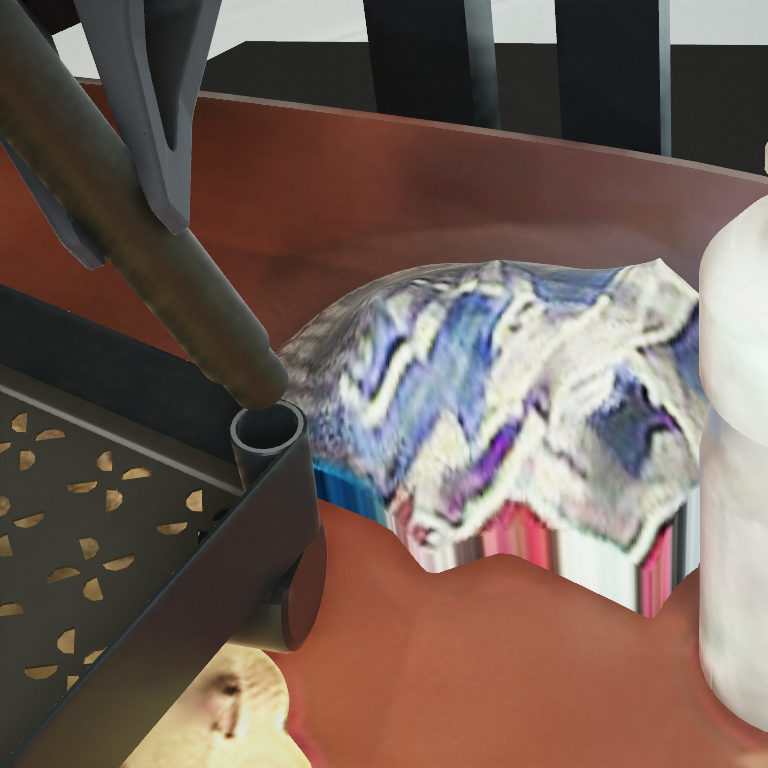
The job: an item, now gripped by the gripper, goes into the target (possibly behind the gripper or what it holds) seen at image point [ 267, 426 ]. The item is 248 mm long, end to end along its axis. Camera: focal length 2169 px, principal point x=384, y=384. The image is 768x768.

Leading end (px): x=261, y=384
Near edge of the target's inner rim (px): x=271, y=447
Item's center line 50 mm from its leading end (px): x=178, y=281
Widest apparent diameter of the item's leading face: 59 px
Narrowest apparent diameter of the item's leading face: 49 px
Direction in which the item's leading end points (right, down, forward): [0.30, 0.43, 0.85]
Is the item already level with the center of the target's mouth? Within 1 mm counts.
No
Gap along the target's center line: 1.3 cm
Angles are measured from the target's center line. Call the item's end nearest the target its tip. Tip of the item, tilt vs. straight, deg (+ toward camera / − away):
-16°
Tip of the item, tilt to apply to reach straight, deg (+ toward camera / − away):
16°
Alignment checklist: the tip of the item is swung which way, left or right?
right
